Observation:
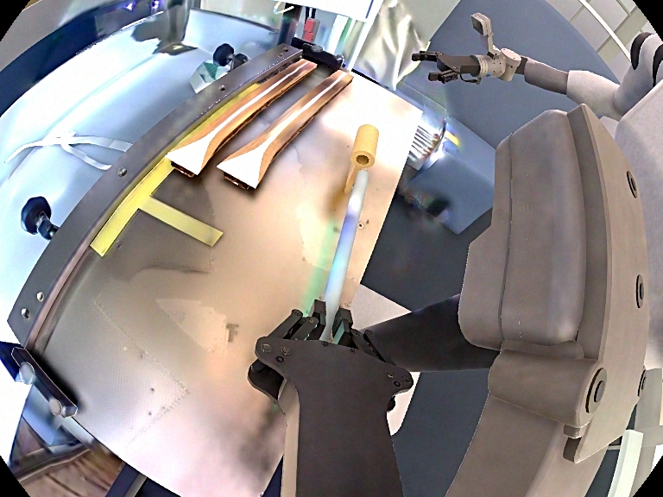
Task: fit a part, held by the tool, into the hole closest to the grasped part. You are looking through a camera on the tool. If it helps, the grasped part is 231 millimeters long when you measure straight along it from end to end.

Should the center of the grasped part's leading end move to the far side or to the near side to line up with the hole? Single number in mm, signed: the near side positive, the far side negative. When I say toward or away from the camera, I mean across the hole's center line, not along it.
9.1

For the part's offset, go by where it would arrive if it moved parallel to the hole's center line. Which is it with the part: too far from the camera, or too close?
Too far from the camera, 9.1 mm.

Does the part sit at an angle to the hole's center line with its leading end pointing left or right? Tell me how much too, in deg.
2° right

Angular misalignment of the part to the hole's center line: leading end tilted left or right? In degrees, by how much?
2° right
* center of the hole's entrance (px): x=362, y=159
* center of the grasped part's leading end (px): x=363, y=174
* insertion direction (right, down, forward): [0.21, -0.86, 0.46]
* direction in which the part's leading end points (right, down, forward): [0.24, -0.86, 0.45]
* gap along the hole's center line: 11.9 mm
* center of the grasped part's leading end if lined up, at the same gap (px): x=360, y=167
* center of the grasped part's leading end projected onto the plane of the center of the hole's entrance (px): x=364, y=166
